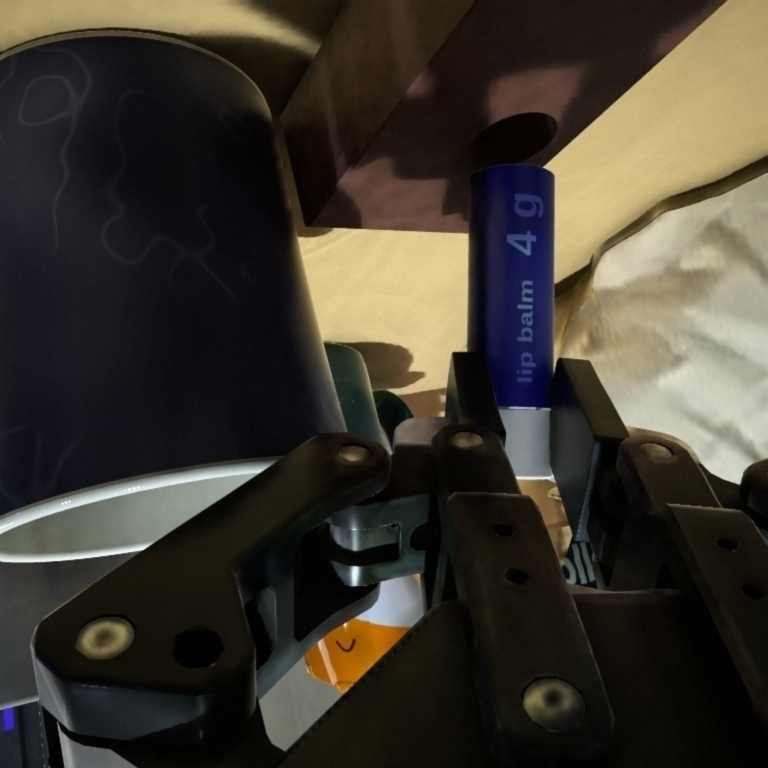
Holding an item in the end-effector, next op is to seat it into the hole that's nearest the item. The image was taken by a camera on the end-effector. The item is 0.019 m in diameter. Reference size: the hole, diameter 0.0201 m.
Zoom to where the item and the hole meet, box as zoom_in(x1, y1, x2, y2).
zoom_in(290, 30, 760, 500)
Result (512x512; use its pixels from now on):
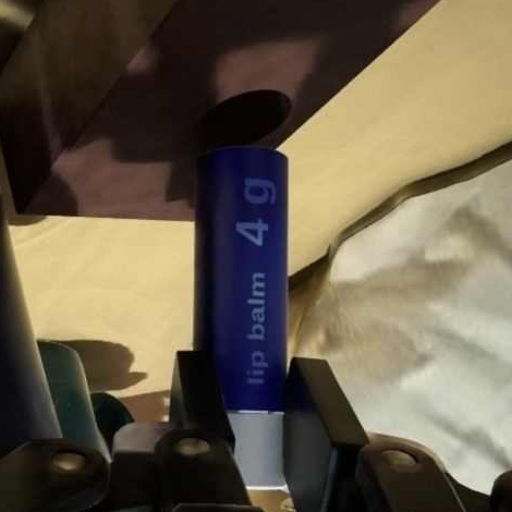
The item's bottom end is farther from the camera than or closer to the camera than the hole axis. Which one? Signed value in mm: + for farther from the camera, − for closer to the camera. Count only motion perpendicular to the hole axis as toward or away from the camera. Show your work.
Leading end at (241, 160), hole at (242, 121)
Gap along the axis ≈ 5.0 mm
Pushed straight in, it lands at (235, 139)
Its miss has a component of 14.6 px farther from the camera
Scale that way ≈ 2.41 px/mm
Offset = 14.6 / 2.41 = 6.1 mm
Answer: 6.1
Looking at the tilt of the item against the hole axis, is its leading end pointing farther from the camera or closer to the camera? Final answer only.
Closer
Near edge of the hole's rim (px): (234, 95)
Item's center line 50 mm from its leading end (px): (239, 402)
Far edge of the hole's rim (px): (249, 144)
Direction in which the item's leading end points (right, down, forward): [0.02, -1.00, 0.07]
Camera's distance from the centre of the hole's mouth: 18.3 cm
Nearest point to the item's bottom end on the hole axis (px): (249, 142)
